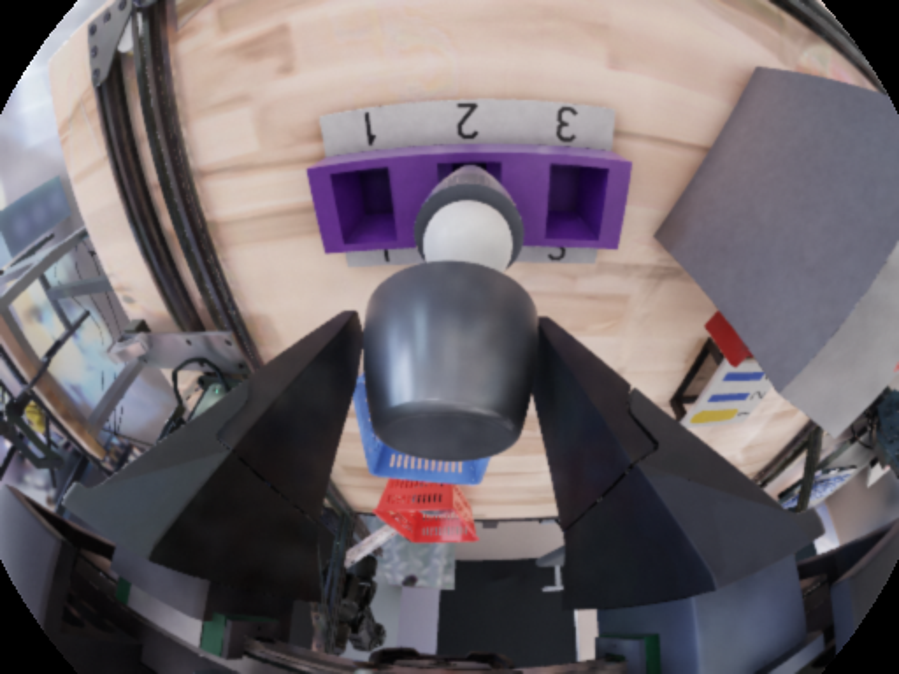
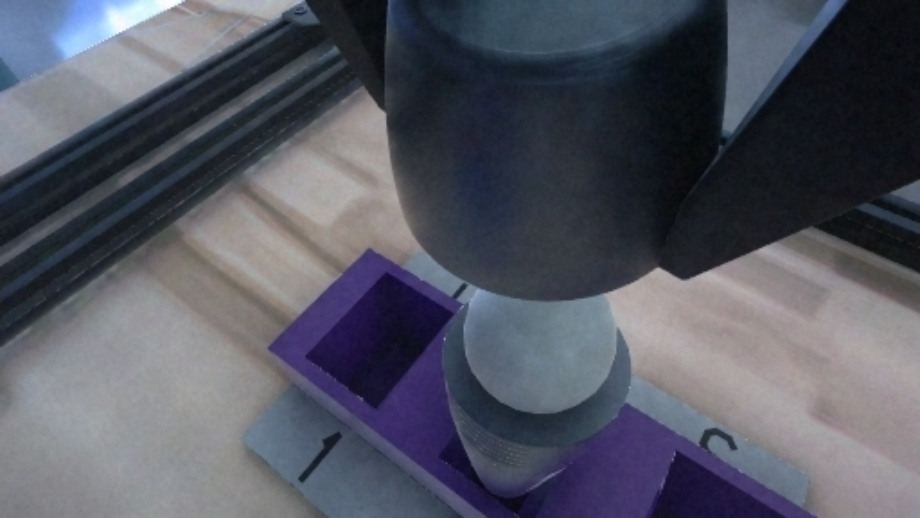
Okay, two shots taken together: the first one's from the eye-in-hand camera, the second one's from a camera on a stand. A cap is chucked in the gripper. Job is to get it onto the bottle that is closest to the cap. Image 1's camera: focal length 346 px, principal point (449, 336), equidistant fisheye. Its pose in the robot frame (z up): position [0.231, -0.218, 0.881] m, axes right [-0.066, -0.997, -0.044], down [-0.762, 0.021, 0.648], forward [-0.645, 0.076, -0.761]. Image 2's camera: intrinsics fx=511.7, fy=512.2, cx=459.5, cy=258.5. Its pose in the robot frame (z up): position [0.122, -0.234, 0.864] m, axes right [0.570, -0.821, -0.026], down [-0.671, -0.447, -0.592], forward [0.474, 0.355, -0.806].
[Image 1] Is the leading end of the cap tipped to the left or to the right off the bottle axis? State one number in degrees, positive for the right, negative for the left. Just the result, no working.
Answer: -1
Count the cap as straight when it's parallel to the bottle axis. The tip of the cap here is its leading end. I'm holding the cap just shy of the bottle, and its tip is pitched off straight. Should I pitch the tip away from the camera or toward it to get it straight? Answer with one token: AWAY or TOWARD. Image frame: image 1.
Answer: AWAY
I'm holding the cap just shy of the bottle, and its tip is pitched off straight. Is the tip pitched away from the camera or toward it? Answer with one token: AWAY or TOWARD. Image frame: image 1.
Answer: TOWARD
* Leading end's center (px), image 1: (451, 327)
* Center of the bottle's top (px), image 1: (467, 265)
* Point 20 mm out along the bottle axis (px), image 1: (467, 298)
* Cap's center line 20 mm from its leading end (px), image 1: (448, 394)
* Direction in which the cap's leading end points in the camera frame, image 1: [0.03, -0.78, 0.63]
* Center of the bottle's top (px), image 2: (546, 293)
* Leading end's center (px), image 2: (545, 161)
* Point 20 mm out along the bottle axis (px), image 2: (560, 228)
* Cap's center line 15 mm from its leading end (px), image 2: (547, 84)
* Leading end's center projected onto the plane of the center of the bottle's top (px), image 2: (527, 284)
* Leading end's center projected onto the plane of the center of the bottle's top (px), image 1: (455, 266)
